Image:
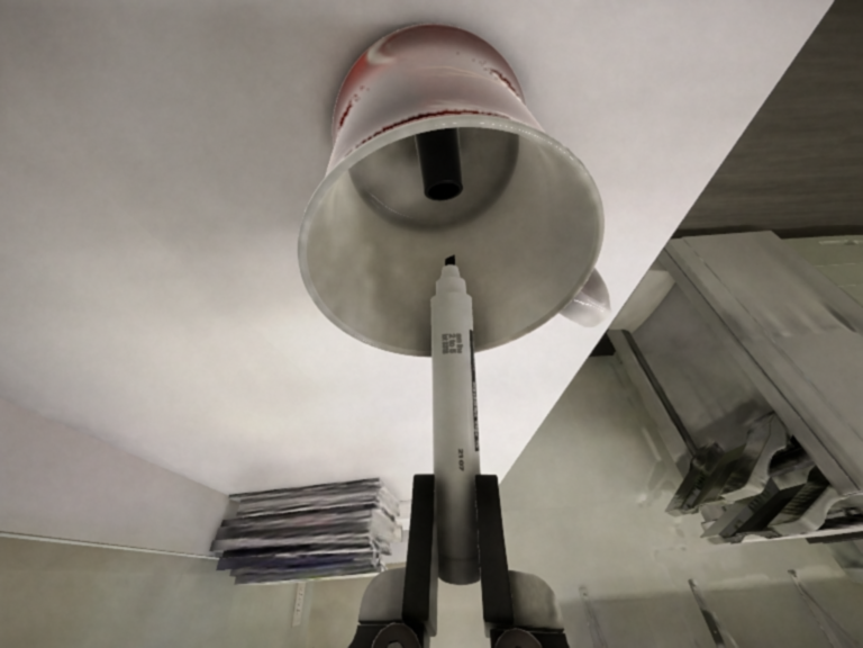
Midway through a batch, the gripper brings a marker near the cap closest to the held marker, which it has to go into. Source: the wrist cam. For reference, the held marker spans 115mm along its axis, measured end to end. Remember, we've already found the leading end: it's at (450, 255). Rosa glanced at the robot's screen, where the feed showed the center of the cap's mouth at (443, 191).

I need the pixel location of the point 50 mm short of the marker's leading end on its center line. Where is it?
(454, 374)

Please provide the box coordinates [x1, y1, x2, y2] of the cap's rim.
[428, 182, 459, 199]

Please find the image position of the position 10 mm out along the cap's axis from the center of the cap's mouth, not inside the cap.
(446, 213)

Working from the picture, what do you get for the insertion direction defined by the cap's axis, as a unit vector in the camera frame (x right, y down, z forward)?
[-0.10, -0.99, 0.12]

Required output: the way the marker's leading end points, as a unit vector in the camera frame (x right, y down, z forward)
[-0.01, -0.96, 0.27]

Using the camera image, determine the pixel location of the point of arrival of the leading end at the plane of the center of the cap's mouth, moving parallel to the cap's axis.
(444, 195)

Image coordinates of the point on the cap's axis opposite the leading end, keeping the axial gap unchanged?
(450, 252)

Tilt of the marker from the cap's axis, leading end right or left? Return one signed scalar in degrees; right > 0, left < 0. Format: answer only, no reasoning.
4

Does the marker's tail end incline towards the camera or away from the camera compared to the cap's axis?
towards

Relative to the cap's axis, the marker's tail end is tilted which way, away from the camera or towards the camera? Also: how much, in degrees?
towards, 9 degrees

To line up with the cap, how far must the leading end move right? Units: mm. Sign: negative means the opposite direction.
0

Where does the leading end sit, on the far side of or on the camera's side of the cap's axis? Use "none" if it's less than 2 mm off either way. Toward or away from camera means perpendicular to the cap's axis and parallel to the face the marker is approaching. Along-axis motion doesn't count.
far side
